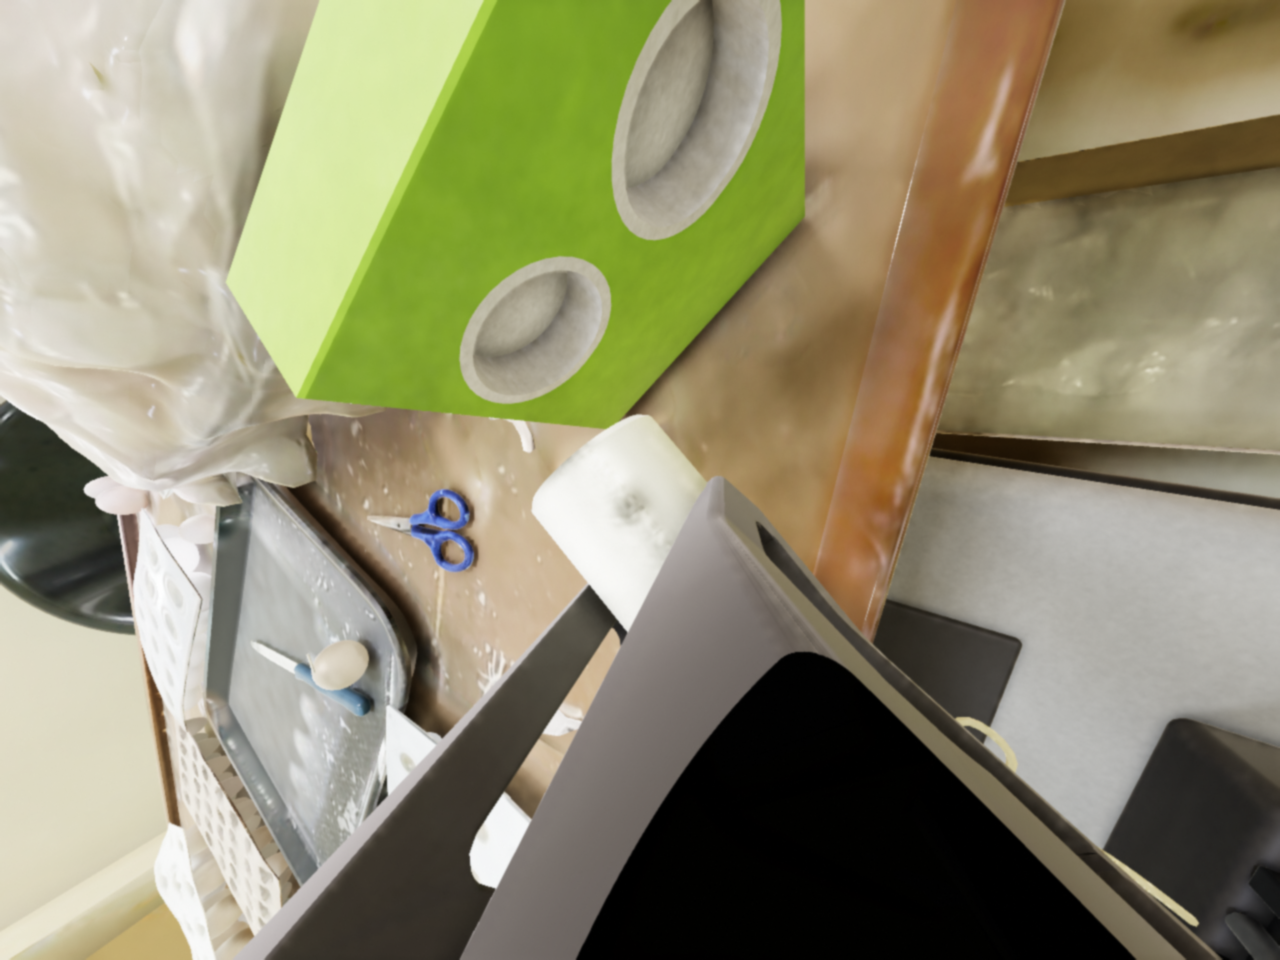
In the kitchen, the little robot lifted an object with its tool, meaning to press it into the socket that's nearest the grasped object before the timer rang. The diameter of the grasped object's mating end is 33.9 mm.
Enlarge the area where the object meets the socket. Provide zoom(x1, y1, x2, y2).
zoom(330, 90, 820, 580)
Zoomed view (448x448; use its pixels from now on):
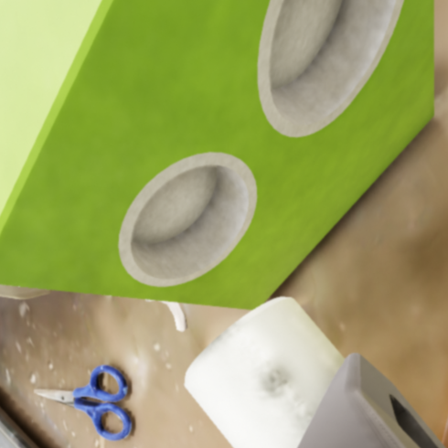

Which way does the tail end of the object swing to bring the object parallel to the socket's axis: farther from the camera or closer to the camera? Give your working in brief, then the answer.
Leading end at [237, 339]
20 mm back along its center line: [289, 401]
If it were straight, that would be at [288, 401]
The difference has a component of 1.5 px farther from the camera
At about 0.5 px/mm, that's 1.5 / 0.5 = 3.0 mm
Its tail end leans asin(3.0 / 20) = 9° that way, so its leading end points closer to the camera
So: Closer

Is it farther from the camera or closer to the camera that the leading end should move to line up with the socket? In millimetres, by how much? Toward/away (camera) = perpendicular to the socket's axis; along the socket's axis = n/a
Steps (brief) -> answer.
Leading end at [237, 339], socket at [194, 229]
Gap along the axis ≈ 29.8 mm
Pushed straight in, it lands at [171, 256]
Its miss has a component of 6.1 px farther from the camera
Scale that way ≈ 2.46 px/mm
Offset = 6.1 / 2.46 = 2.5 mm
So: 2.5 mm closer

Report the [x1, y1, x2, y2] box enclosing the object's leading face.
[180, 292, 289, 382]

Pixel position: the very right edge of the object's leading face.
[290, 295]

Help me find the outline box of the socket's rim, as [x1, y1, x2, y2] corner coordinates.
[131, 165, 248, 279]

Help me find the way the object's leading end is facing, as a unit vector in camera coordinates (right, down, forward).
[-0.64, -0.77, 0.07]

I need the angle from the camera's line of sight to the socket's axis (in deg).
53

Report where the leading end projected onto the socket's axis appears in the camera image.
[265, 311]

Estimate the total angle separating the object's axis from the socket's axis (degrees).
8
